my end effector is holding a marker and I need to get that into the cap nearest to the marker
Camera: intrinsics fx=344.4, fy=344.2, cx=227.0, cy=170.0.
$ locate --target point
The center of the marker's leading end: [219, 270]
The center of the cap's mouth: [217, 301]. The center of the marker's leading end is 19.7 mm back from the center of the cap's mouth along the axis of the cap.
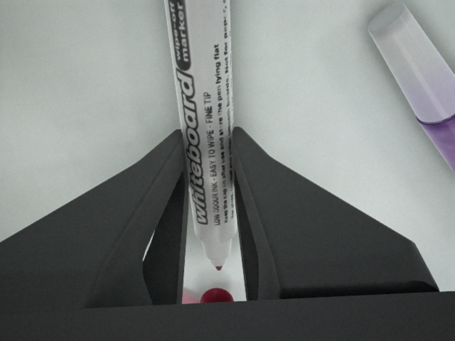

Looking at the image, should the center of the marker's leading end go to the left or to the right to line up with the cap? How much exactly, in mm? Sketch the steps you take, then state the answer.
Leading end at [219, 270], cap at [217, 301]
Gap along the axis ≈ 19.7 mm
Pushed straight in, it lands at [217, 298]
Its miss has a component of 0.4 px to the left
Scale that way ≈ 2.17 px/mm
Offset = 0.4 / 2.17 = 0.2 mm
=> 0.2 mm right
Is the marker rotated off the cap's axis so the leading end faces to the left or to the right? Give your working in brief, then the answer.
Leading end at [219, 270]
50 mm back along its center line: [211, 177]
If it were straight, that would be at [226, 176]
The difference has a component of 14.4 px to the left
At about 2.87 px/mm, that's 14.4 / 2.87 = 5.0 mm
Its rear end leans asin(5.0 / 50) = 6° that way, so its leading end points to the right
=> Right
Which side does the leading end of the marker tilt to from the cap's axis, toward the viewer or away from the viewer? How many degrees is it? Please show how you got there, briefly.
Leading end at [219, 270]
50 mm back along its center line: [211, 177]
If it were straight, that would be at [226, 176]
The difference has a component of 2.0 px toward the viewer
At about 1.68 px/mm, that's 2.0 / 1.68 = 1.2 mm
Its rear end leans asin(1.2 / 50) = 1° that way, so its leading end points away from the viewer
=> 1° away
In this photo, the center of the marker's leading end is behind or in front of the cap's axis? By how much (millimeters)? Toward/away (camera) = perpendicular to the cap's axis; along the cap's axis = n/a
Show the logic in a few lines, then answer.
Leading end at [219, 270], cap at [217, 301]
Gap along the axis ≈ 19.7 mm
Pushed straight in, it lands at [217, 298]
Its miss has a component of 3.7 px away from the viewer
Scale that way ≈ 1.9 px/mm
Offset = 3.7 / 1.9 = 1.9 mm
=> 1.9 mm behind
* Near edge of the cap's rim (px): [216, 315]
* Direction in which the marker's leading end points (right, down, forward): [0.04, 0.81, 0.58]
